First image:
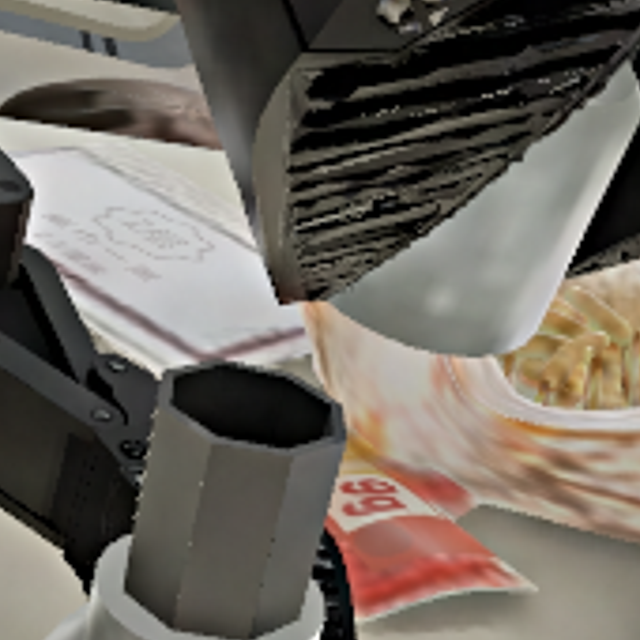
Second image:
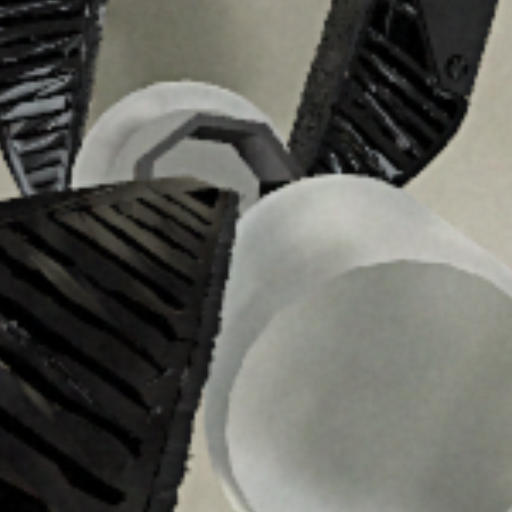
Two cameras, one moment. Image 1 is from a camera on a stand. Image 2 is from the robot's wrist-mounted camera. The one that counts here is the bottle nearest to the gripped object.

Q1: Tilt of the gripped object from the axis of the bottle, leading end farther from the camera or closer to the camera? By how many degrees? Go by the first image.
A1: farther, 11°

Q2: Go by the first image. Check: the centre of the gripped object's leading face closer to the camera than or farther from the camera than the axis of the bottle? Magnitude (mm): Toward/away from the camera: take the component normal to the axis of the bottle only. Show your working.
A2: Leading end at [417, 273], bottle at [252, 404]
Gap along the axis ≈ 17.9 mm
Pushed straight on, it lands at [375, 425]
Its miss has a component of 10.1 px farther from the camera
Scale that way ≈ 4.01 px/mm
Offset = 10.1 / 4.01 = 2.5 mm
Final answer: farther, 2.5 mm

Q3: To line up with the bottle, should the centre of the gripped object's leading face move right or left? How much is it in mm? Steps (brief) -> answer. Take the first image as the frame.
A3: Leading end at [417, 273], bottle at [252, 404]
Gap along the axis ≈ 17.9 mm
Pushed straight on, it lands at [375, 425]
Its miss has a component of 124.6 px right
Scale that way ≈ 9.25 px/mm
Offset = 124.6 / 9.25 = 13.5 mm
Final answer: left, 13.5 mm

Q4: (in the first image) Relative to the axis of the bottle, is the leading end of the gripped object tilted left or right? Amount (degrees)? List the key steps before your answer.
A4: Leading end at [417, 273]
10 mm back along its center line: [451, 190]
If it were straight, that would be at [443, 180]
The difference has a component of 9.3 px right
At about 10.11 px/mm, that's 9.3 / 10.11 = 0.9 mm
Its rear end leans asin(0.9 / 10) = 5° that way, so its leading end points left
Final answer: left, 5°

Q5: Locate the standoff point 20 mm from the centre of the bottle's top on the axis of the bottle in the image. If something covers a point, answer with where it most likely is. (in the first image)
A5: [291, 228]

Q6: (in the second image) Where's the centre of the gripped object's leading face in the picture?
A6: [335, 303]

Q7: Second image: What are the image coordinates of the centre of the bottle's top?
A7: [223, 200]

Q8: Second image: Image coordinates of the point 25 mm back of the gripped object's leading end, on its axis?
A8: [391, 414]

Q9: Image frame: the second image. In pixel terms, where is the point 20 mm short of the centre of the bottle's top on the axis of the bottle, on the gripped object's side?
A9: [253, 204]

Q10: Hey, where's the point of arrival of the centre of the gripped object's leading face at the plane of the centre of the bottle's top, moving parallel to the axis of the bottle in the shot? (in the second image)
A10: [294, 283]

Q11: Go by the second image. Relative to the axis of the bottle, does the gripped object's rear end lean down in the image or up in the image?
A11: down
